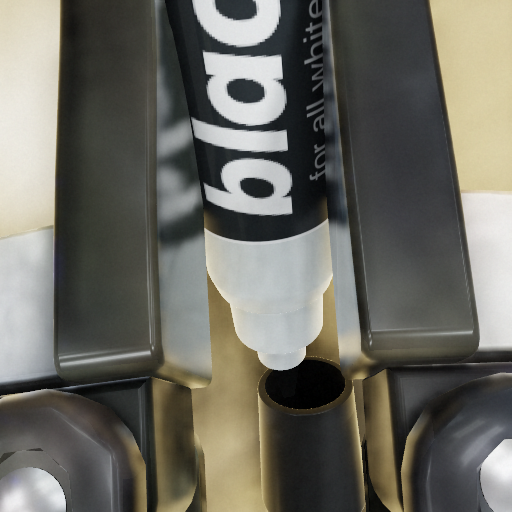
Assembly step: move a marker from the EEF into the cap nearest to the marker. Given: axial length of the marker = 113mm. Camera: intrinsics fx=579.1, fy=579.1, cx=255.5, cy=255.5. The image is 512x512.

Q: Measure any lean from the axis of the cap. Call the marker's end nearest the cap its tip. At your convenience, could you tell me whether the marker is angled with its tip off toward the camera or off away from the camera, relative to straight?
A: Away
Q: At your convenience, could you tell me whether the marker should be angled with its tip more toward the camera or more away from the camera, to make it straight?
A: Toward
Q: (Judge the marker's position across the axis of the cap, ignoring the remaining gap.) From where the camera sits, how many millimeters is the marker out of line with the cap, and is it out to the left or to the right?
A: 3 mm, to the left
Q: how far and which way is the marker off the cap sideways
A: 3 mm left
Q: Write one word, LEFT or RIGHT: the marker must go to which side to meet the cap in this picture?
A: RIGHT
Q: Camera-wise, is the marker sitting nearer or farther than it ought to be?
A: nearer
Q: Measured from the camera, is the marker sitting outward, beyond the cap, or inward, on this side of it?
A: Inward
